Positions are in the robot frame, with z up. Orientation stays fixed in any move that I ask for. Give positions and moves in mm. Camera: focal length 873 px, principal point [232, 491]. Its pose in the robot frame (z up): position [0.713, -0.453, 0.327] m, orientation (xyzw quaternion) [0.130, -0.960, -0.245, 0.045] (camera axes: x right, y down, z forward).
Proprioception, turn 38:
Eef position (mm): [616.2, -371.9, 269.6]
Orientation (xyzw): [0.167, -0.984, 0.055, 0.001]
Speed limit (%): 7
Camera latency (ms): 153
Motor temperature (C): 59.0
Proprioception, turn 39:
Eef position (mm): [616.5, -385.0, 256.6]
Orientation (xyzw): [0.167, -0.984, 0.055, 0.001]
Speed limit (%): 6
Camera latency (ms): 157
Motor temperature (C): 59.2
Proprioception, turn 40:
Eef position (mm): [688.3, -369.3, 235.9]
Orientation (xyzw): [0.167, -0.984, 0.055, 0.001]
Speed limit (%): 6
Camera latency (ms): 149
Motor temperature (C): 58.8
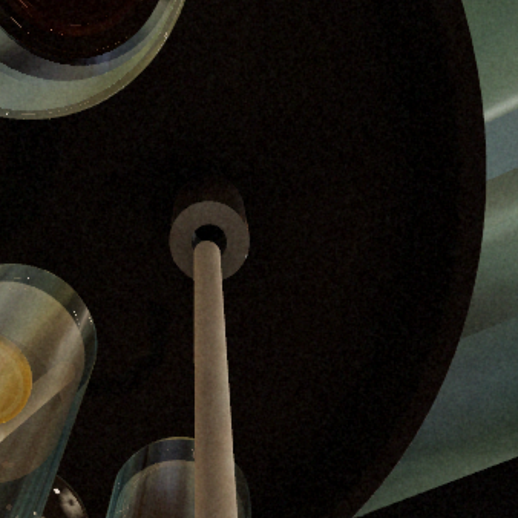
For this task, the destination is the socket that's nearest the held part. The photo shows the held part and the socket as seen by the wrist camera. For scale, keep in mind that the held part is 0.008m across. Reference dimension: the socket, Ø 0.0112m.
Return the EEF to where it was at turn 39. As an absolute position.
[616.5, -385.0, 256.6]
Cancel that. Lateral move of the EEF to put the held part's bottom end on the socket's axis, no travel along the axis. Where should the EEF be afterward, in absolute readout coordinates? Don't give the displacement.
[688.0, -370.9, 235.9]
